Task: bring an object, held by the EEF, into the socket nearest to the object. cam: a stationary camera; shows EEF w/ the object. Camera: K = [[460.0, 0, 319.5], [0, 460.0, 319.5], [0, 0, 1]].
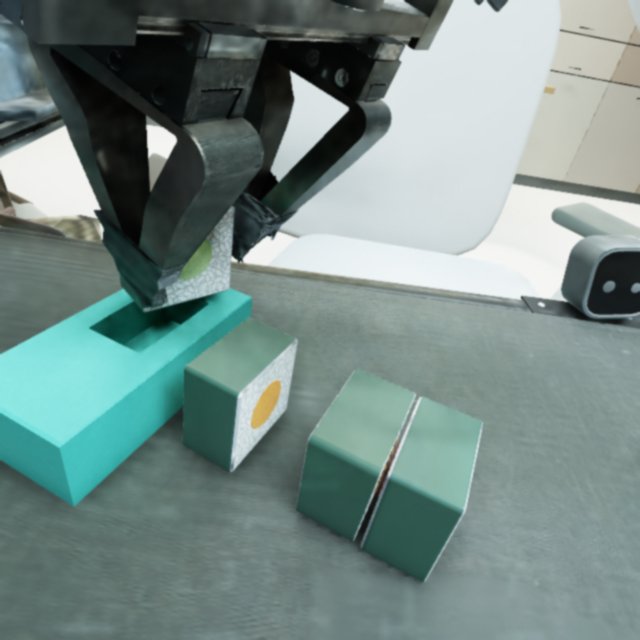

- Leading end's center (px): (176, 288)
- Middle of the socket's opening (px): (152, 315)
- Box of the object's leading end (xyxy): [120, 267, 230, 313]
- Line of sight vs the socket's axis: 54.8°
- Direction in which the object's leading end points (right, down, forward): [-0.17, 0.81, 0.56]
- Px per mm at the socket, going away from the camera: 1.5
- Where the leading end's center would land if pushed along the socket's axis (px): (177, 299)
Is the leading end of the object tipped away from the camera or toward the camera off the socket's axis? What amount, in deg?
Toward, 0.2°
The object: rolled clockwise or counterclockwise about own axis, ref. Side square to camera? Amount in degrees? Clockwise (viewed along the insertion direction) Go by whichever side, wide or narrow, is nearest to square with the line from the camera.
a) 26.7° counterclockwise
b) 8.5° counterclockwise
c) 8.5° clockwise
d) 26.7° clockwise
a
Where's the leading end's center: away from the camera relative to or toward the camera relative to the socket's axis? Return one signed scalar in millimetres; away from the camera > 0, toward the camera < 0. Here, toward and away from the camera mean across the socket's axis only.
+10.8
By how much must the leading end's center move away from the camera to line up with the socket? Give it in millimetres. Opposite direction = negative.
-10.8
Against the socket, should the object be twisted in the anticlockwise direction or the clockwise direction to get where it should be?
anticlockwise
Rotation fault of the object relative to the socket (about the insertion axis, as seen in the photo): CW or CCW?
CW
